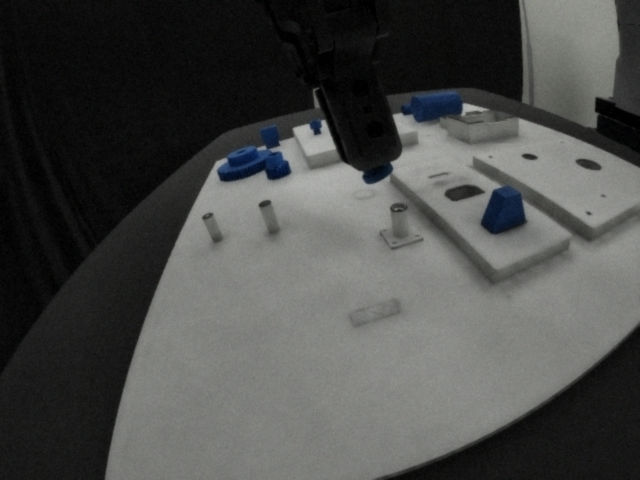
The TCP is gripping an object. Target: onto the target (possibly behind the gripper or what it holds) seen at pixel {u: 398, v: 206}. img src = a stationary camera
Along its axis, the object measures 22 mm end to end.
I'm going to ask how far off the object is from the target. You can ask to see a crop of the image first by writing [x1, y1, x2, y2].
[330, 150, 430, 250]
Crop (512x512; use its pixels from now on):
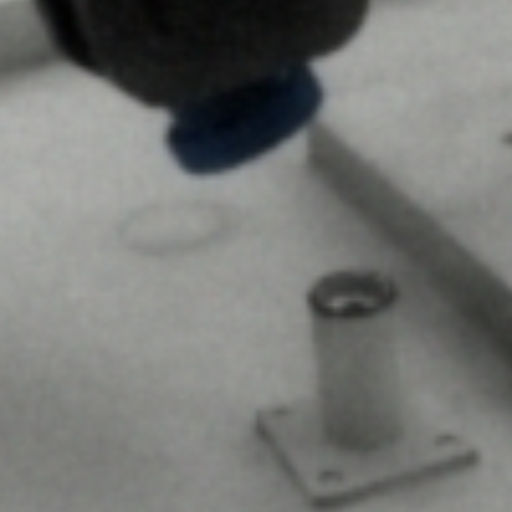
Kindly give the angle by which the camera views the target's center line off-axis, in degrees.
61
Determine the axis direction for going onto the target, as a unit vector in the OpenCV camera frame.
[0.22, 0.81, 0.54]
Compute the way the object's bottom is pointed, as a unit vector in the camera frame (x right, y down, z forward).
[0.54, 0.76, 0.37]
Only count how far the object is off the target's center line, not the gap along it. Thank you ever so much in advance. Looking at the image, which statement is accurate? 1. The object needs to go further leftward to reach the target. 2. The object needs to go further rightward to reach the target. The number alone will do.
2
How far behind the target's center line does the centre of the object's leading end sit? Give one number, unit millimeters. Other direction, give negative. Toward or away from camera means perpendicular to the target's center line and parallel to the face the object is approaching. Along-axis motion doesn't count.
-2
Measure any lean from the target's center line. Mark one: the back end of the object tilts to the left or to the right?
left
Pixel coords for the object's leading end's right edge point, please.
[327, 95]
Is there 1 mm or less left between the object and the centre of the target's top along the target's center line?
No
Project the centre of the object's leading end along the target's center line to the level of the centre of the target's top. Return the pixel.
[277, 310]
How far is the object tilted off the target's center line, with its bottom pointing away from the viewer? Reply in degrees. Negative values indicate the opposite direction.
-3
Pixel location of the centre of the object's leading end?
[253, 132]
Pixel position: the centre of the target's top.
[352, 290]
